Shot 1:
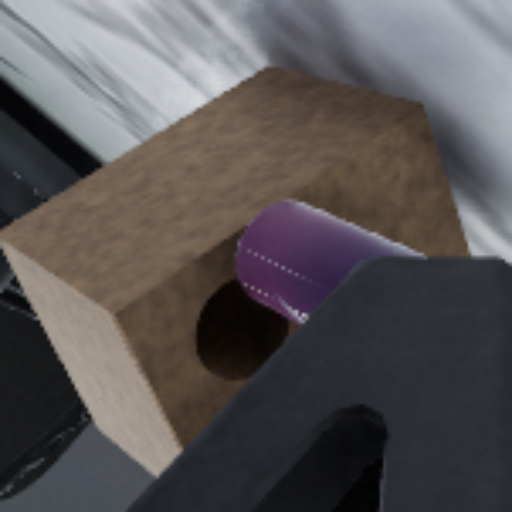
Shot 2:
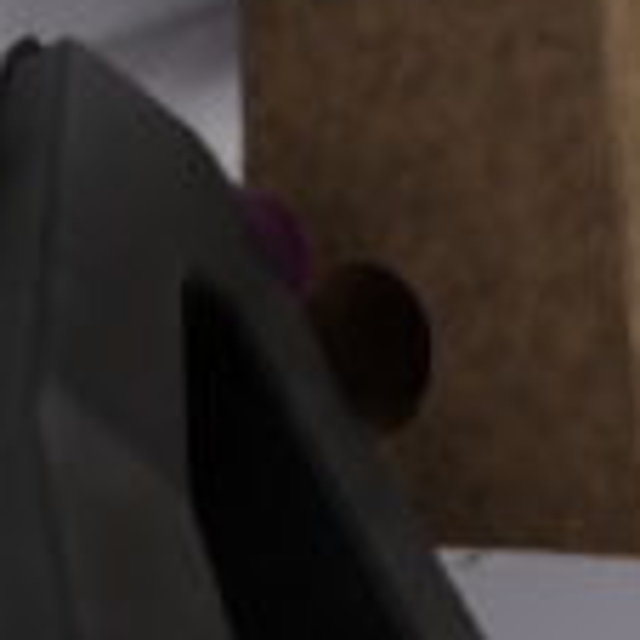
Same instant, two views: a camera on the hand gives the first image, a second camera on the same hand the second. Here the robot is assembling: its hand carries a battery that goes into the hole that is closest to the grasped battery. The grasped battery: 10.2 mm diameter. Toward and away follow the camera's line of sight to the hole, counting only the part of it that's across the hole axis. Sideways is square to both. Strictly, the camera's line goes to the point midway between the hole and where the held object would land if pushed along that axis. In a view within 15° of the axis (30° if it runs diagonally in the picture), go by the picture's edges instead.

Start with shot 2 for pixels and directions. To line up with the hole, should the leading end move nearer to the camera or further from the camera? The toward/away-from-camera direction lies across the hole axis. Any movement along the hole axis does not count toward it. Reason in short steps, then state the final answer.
Shot 2: leading end at (247, 267), hole at (360, 349)
Shot 1: leading end at (274, 249), hole at (243, 328)
Let g be the gap along the axis, d the offset away from shot 2's camera, and s the offset downward in shot 2
s ≈ -4.3 mm
In shot 2 it looks 7.8 mm out along the axis: 0.53 g + 0.85 d + 0.03 s = 7.8
In shot 1 it looks -1.2 mm out along the axis: 0.61 g - 0.64 d - 0.47 s = -1.2
Solving: g = 2.7 mm, d = 7.6 mm
Final answer: Nearer
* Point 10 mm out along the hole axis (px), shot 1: (301, 360)
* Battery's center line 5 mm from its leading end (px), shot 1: (308, 265)
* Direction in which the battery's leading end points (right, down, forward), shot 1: [-0.63, -0.27, 0.73]
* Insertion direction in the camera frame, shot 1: [-0.56, -0.22, 0.80]
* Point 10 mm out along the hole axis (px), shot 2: (274, 342)
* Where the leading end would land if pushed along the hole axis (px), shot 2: (270, 270)
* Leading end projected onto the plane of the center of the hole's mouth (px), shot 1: (259, 242)
